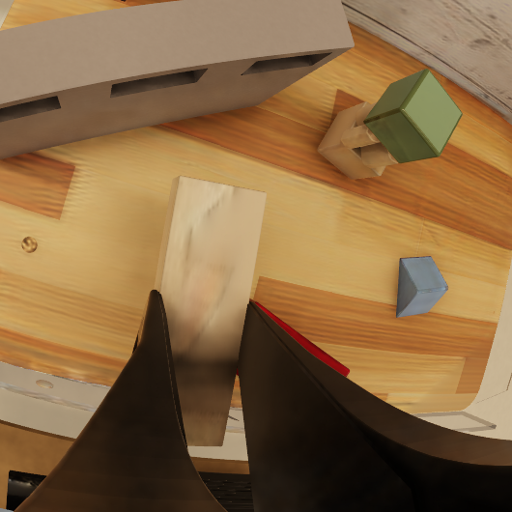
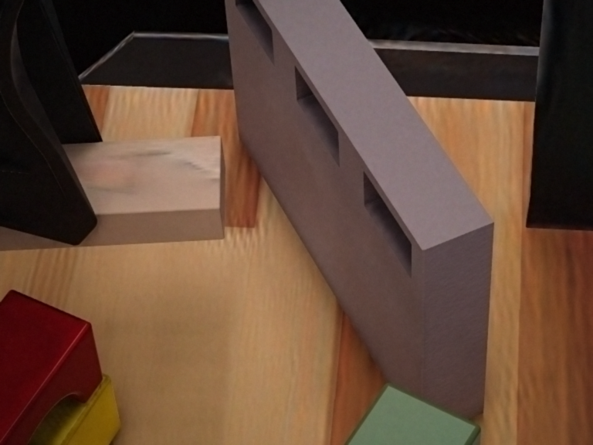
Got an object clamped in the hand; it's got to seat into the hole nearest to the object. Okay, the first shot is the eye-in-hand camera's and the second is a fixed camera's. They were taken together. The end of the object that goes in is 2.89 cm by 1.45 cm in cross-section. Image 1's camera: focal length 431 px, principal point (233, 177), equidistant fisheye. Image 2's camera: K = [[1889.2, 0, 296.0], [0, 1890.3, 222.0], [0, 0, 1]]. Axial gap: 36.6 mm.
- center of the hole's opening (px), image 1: (157, 83)
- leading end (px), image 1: (219, 184)
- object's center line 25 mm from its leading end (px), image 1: (206, 260)
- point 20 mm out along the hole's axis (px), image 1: (170, 142)
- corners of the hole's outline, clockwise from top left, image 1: (112, 84), (208, 67), (196, 82), (109, 98)
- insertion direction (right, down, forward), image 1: [-0.23, -0.97, 0.00]
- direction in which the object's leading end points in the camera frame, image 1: [0.17, -0.98, 0.11]
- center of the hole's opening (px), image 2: (317, 116)
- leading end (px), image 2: (223, 187)
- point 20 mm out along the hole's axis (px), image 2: (257, 138)
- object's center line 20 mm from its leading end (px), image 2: (155, 190)
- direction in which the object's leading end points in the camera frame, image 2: [1.00, -0.05, -0.04]
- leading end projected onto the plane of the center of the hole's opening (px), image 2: (334, 144)
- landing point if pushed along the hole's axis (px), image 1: (193, 77)
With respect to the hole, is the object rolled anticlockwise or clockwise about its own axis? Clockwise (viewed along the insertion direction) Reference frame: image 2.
anticlockwise
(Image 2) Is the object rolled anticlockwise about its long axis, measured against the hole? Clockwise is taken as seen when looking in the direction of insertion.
yes
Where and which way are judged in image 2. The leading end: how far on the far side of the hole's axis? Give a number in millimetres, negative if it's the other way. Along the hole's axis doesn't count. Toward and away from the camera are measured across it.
-8
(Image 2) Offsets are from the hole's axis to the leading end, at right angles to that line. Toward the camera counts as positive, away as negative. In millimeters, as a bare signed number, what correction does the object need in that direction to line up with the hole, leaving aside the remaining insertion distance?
-8
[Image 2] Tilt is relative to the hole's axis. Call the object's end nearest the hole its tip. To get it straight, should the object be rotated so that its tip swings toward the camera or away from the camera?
Away from the camera
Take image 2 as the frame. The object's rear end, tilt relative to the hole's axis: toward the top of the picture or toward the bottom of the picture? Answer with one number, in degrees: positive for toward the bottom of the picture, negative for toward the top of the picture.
-18
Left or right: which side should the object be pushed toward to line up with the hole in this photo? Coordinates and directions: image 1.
left
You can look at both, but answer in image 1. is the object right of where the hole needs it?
yes
